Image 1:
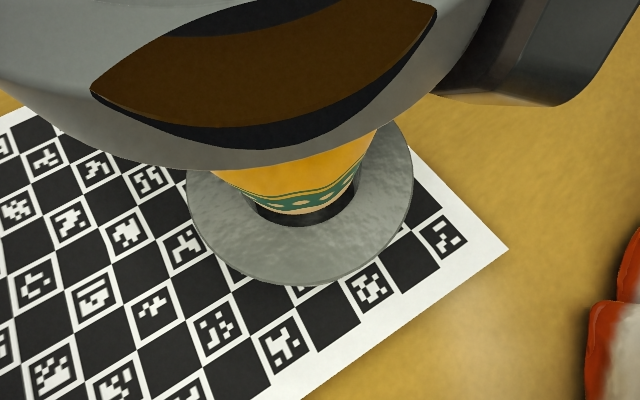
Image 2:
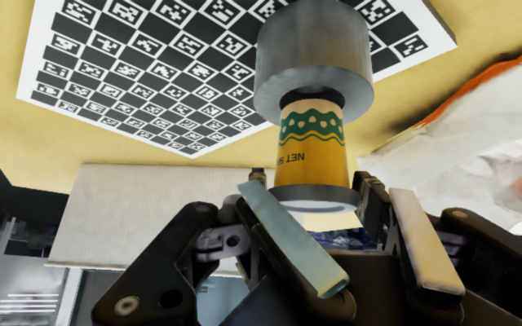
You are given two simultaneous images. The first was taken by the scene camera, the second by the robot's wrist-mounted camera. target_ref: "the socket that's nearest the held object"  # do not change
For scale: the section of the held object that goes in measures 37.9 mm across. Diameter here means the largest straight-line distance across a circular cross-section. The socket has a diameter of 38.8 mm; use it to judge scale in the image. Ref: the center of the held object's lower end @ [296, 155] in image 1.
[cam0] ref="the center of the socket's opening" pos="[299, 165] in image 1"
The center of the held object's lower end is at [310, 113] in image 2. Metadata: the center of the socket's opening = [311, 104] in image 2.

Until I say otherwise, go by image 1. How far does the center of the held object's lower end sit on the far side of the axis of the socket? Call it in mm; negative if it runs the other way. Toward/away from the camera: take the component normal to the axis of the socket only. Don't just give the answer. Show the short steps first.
Image 1: leading end at [296, 155], socket at [299, 165]
Image 2: leading end at [310, 113], socket at [311, 104]
Let g be the gap along the axis, d the offset away from image 1's camera, and s the offset to the right in image 1
s ≈ -0.3 mm
In image 1 it looks 3.2 mm out along the axis: 0.46 g + 0.89 d = 3.2
In image 2 it looks 4.9 mm out along the axis: 0.85 g - 0.5 d - 0.15 s = 4.9
Solving: g = 6.0 mm, d = 0.5 mm
Answer: 0.5

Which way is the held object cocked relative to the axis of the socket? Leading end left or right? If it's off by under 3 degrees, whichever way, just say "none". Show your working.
Leading end at [296, 155]
30 mm back along its center line: [276, 80]
If it were straight, that would be at [279, 71]
The difference has a component of 4.1 px left
At about 5.7 px/mm, that's 4.1 / 5.7 = 0.7 mm
Its tail end leans asin(0.7 / 30) = 1° that way, so its leading end points right
Answer: none

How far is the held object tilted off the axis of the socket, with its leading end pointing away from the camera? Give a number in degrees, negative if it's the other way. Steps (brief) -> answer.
Leading end at [296, 155]
30 mm back along its center line: [276, 80]
If it were straight, that would be at [279, 71]
The difference has a component of 7.6 px closer to the camera
At about 4.45 px/mm, that's 7.6 / 4.45 = 1.7 mm
Its tail end leans asin(1.7 / 30) = 3° that way, so its leading end points farther from the camera
Answer: 3
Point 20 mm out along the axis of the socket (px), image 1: [291, 127]
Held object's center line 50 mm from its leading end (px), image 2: [310, 196]
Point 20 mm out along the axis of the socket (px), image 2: [311, 134]
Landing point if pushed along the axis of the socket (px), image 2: [310, 104]
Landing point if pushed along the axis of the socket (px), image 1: [298, 164]
